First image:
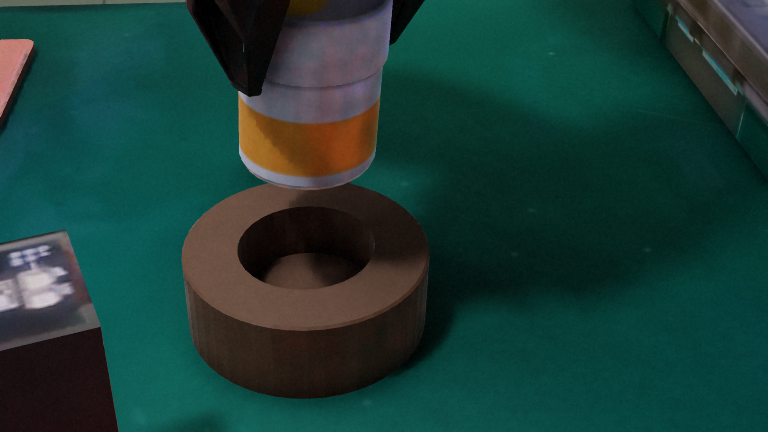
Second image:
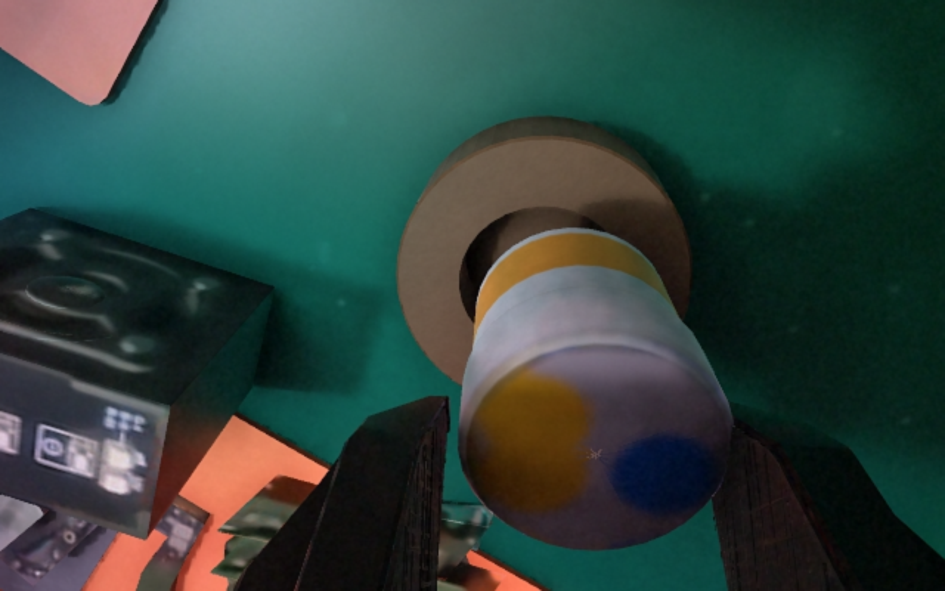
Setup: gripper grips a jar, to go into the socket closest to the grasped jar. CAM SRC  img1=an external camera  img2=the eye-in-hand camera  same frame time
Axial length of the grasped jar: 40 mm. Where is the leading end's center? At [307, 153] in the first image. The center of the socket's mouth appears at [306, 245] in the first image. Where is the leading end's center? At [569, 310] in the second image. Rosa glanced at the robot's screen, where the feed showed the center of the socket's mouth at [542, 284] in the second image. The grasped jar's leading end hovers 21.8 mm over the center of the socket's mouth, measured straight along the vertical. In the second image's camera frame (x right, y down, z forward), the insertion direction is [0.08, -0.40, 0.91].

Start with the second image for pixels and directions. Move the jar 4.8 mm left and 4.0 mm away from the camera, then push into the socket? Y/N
No. Swing the jar's back end 2 degrees toward the camera, pivoting on its leading end. Then make that move, and push it straight in.
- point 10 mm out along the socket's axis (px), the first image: [305, 211]
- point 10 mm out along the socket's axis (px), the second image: [542, 305]
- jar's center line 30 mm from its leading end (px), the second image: [582, 411]
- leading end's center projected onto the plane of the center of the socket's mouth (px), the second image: [565, 264]
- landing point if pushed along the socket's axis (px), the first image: [309, 230]
